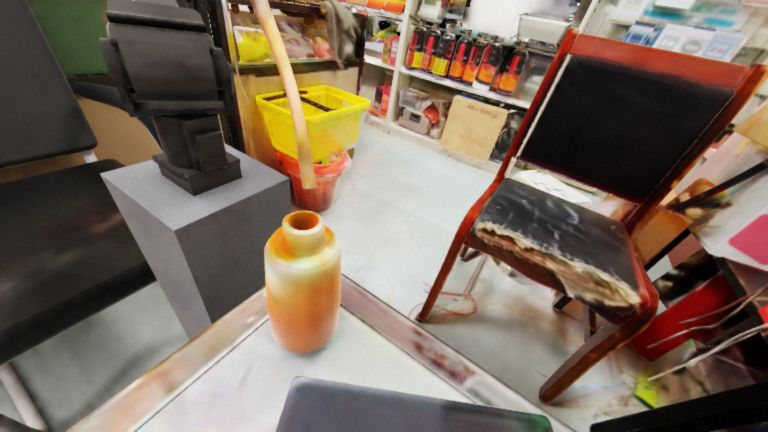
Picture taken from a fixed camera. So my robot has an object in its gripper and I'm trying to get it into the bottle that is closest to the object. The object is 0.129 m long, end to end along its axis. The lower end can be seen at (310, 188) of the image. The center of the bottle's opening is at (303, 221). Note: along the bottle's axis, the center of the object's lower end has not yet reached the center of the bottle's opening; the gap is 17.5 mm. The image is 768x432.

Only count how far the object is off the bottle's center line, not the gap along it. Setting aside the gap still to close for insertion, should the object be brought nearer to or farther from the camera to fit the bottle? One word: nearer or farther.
nearer
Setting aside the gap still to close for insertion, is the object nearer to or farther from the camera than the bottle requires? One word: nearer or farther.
farther
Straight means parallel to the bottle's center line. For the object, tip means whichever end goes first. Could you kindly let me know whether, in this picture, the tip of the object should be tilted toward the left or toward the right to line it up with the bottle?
The tip should be tilted toward the left.
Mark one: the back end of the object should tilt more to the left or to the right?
right
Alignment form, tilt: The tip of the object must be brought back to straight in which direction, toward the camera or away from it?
The tip must be brought back 22° away from the camera.
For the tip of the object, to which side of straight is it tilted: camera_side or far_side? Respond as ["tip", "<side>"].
["tip", "camera_side"]
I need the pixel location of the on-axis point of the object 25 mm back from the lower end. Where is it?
(296, 137)
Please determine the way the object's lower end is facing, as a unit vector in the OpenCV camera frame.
[0.17, 0.93, 0.34]
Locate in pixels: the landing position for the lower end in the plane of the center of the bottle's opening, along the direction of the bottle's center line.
(310, 216)
